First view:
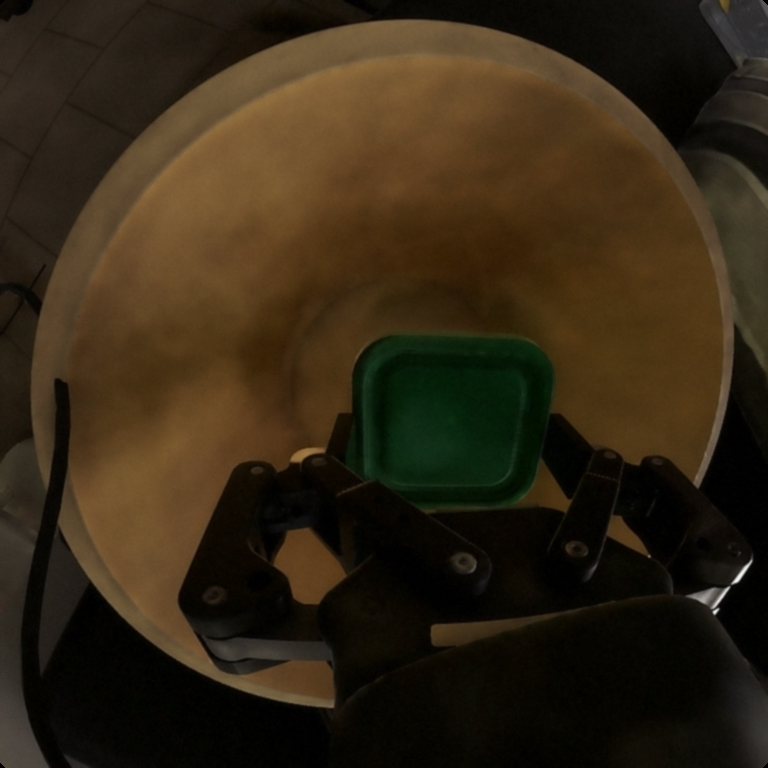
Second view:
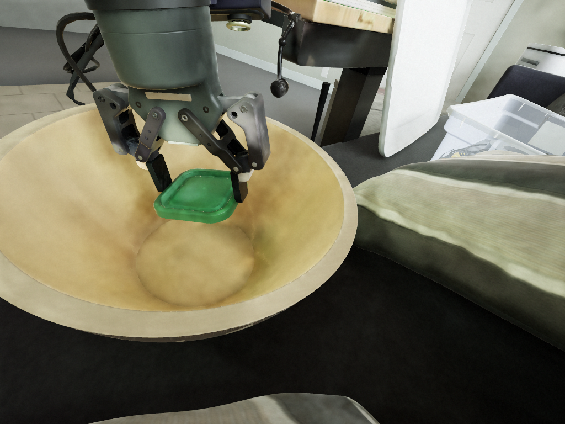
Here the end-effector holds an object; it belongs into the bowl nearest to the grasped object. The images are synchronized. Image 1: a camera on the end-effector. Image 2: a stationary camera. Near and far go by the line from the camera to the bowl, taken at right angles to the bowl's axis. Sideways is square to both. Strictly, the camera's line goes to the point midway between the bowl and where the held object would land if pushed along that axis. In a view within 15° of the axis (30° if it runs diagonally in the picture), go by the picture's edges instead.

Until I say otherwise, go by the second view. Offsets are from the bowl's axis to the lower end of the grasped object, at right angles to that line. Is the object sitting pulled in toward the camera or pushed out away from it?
Pushed out away from the camera, 13.3 mm.
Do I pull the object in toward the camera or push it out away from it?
Pull it in toward the camera, 13.3 mm.
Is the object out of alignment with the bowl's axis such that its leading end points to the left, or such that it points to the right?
Right
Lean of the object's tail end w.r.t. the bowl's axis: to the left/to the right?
Left
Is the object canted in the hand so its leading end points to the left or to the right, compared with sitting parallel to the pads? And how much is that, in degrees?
Hard to tell from this view: probably between 7° left and 21° right. A closer look or another angle would help.
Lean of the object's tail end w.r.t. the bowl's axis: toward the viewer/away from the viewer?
Away
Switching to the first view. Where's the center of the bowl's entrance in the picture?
(445, 441)
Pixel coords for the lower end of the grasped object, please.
(450, 424)
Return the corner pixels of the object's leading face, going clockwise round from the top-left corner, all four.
(352, 328), (554, 336), (525, 498), (356, 497)
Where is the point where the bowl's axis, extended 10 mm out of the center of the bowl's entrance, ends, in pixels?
(452, 450)
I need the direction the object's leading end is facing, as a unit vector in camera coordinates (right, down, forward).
[0.06, -0.33, 0.94]
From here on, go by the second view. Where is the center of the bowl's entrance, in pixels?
(200, 211)
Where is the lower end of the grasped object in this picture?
(204, 196)
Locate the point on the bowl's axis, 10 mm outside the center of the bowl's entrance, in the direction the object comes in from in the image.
(200, 204)
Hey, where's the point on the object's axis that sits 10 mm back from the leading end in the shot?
(202, 188)
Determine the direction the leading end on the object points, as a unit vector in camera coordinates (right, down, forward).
[0.05, 0.76, 0.64]
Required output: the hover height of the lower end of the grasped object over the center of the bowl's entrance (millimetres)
11.1 mm
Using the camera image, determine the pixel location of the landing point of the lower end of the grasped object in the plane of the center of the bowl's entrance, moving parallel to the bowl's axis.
(204, 203)
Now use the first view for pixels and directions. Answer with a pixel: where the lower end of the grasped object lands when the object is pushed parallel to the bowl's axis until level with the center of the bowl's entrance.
(442, 415)
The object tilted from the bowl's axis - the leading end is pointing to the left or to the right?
Right
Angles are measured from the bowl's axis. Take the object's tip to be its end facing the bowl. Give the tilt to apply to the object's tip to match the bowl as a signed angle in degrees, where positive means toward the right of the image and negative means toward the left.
-12°
